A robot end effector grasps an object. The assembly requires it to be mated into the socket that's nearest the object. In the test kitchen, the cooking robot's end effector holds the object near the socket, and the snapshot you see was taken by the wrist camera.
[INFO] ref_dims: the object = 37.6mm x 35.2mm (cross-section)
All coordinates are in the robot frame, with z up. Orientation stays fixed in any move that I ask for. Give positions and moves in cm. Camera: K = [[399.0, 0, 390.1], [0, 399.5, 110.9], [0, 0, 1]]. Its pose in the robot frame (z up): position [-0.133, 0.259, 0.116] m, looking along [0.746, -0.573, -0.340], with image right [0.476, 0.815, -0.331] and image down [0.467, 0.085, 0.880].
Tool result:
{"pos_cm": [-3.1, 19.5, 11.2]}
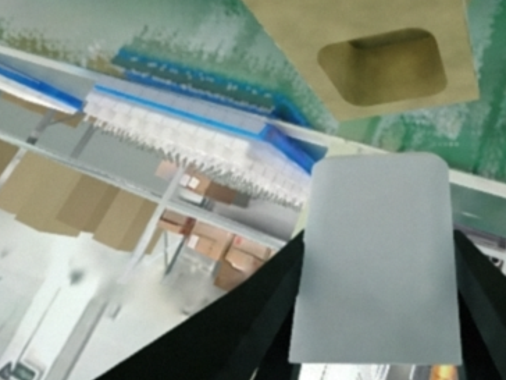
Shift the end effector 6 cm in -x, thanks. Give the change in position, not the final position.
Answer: [-6.0, 0.0, 0.0]

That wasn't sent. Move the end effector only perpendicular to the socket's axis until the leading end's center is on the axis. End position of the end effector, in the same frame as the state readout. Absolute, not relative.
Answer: [-3.5, 19.7, 11.1]
